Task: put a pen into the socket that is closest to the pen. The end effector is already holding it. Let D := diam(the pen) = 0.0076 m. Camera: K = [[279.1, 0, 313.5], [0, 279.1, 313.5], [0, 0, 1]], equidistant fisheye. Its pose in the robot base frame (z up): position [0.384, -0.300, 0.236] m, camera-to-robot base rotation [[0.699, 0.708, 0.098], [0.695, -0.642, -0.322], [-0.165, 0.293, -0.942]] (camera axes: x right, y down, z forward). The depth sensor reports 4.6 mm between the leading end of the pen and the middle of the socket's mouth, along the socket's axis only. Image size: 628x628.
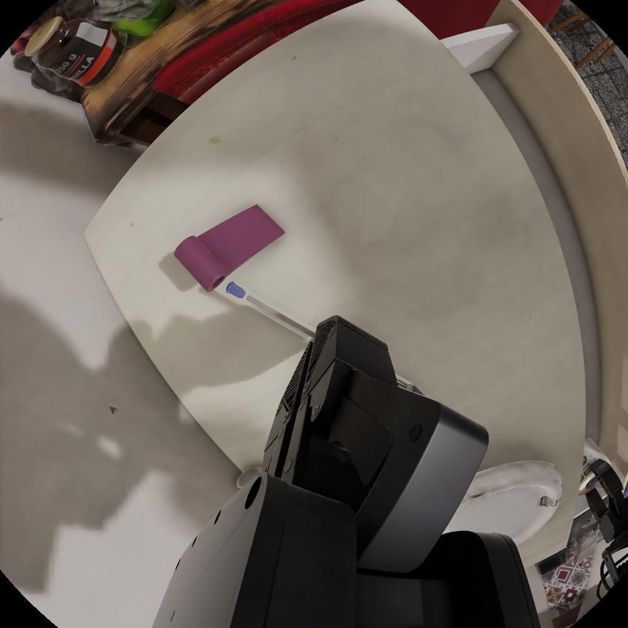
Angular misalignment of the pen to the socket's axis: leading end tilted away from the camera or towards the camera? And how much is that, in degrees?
2 deg away
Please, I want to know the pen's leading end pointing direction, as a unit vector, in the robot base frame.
[-0.96, -0.25, 0.09]
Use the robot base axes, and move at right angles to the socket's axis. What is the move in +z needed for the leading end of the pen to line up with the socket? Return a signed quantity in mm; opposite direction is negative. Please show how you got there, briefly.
Move down in the image ≈ 2.6 mm, along [0.00, -0.88, 0.47]
Move away from the camera ≈ -7.0 mm, along [0.00, -0.47, -0.88]
z: 2.6 × 0.47 + -7.0 × -0.88 = 7.4 mm
Answer: 7.4
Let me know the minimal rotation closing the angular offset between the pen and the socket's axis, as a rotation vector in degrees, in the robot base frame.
[0, -5, -14]
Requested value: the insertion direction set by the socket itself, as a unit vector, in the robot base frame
[-1.00, 0.00, 0.00]
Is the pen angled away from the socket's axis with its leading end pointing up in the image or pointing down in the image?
Down
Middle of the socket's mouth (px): [218, 281]
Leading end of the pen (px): [228, 286]
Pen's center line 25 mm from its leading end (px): [265, 307]
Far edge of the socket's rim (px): [219, 283]
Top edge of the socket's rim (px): [223, 276]
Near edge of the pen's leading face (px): [227, 285]
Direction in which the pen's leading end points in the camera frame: [-0.86, -0.50, -0.10]
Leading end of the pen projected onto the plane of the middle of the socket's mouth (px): [223, 280]
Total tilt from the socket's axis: 15 deg
